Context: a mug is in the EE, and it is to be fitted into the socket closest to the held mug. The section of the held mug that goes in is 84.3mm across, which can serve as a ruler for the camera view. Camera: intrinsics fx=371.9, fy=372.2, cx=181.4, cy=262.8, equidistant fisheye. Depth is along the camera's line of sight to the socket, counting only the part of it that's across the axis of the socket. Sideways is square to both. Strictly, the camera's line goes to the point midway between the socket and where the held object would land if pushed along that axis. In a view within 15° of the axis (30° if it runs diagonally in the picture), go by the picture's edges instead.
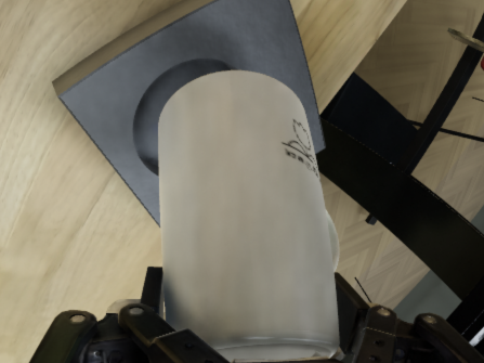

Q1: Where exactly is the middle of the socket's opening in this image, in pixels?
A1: (198, 123)
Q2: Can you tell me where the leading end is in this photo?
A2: (232, 130)
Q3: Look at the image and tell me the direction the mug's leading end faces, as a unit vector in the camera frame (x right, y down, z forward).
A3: [0.00, -0.89, 0.45]
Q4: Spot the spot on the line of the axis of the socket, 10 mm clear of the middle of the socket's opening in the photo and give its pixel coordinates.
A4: (205, 129)
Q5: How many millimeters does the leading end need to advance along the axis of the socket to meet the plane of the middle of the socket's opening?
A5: 33 mm
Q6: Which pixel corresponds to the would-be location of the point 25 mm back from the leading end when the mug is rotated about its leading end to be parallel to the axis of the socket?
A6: (256, 149)
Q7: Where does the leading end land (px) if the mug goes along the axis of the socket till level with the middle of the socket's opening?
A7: (206, 109)
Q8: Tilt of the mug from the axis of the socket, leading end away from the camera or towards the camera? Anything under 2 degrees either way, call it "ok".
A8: away
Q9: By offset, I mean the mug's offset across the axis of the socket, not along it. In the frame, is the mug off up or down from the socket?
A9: up
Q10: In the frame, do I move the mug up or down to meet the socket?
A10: down
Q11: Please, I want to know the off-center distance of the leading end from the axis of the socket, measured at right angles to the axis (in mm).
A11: 11
